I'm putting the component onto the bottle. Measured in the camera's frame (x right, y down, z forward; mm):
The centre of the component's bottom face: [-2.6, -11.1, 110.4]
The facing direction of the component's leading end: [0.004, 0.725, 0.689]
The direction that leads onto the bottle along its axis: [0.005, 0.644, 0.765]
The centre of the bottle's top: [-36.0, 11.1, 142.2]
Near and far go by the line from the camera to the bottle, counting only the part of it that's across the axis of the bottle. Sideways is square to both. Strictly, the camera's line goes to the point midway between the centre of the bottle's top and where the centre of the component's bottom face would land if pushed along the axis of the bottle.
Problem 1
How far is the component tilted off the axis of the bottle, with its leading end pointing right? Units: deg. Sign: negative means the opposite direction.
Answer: -1.6

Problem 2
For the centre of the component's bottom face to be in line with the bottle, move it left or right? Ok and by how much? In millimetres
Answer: Left, 31.8 mm

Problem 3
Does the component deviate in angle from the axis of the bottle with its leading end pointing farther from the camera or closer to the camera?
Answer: Closer

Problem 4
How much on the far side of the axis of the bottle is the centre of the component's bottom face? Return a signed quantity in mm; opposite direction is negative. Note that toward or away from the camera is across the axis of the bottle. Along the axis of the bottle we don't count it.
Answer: -11.3
